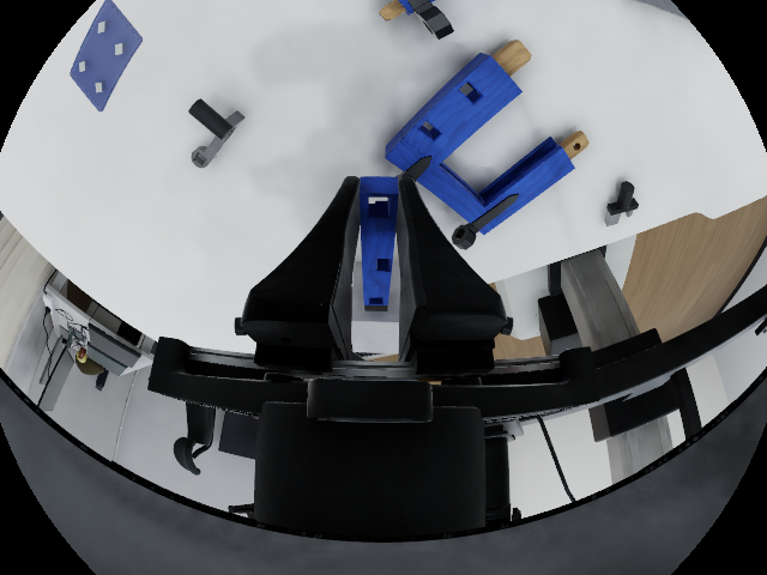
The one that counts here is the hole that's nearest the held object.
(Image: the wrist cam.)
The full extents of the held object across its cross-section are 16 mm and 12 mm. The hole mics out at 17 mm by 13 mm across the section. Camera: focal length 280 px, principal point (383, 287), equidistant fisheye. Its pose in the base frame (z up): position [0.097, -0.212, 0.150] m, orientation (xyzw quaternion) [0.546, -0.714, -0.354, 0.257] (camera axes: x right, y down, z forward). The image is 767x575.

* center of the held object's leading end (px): (375, 297)
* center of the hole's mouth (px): (375, 303)
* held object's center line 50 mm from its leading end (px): (377, 249)
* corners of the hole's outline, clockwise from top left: (363, 295), (388, 296), (387, 311), (362, 310)
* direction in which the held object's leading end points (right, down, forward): [-0.04, 0.53, 0.85]
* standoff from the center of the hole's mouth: 7 mm
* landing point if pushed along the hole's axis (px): (375, 304)

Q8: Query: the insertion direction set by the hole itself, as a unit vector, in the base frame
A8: [-0.95, 0.30, 0.00]

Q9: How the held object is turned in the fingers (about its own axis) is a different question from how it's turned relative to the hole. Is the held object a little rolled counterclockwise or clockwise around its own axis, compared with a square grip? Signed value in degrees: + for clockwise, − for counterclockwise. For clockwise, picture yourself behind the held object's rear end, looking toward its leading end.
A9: -2

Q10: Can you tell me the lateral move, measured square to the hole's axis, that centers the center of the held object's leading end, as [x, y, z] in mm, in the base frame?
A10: [0.0, 0.1, -0.6]

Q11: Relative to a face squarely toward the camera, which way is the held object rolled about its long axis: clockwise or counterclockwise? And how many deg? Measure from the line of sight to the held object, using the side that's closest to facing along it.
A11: counterclockwise, 2°

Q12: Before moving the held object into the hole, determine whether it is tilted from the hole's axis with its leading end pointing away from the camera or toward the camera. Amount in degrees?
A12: away, 6°

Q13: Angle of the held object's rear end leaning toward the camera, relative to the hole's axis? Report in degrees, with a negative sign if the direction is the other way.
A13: +6

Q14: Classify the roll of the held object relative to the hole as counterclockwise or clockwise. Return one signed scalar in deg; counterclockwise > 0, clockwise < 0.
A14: +3

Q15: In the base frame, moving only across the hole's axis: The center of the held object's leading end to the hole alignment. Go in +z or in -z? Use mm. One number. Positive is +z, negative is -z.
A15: -1
